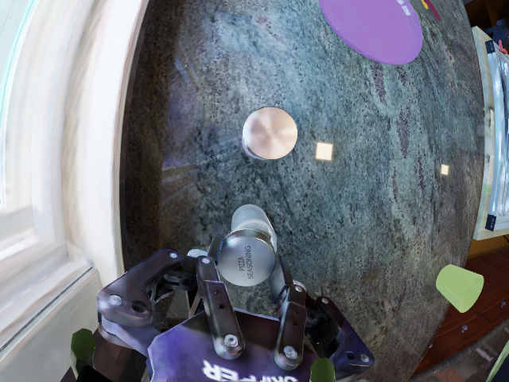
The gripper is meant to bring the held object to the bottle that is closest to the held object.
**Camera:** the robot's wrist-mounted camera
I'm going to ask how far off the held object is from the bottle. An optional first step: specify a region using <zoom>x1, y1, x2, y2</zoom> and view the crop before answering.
<zoom>190, 170, 300, 280</zoom>
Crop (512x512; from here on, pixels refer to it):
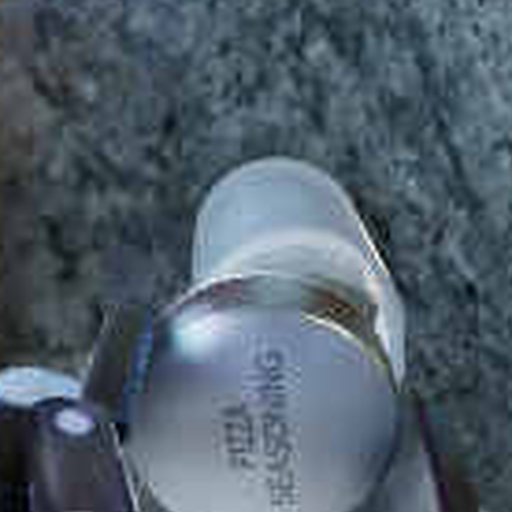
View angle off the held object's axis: 27.8°
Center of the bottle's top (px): [303, 364]
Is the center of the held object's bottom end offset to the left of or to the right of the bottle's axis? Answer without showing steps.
Left
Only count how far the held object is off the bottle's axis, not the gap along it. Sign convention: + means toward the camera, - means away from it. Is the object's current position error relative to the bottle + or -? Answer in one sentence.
The error is +.
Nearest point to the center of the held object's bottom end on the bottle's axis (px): [310, 397]
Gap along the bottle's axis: 15.1 mm
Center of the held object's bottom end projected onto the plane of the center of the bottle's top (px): [258, 358]
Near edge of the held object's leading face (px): [242, 272]
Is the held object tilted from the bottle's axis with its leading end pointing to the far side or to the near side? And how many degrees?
Near side, 3.6°
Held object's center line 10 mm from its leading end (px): [264, 420]
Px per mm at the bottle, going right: 5.4
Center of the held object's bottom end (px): [261, 392]
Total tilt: 3.6°
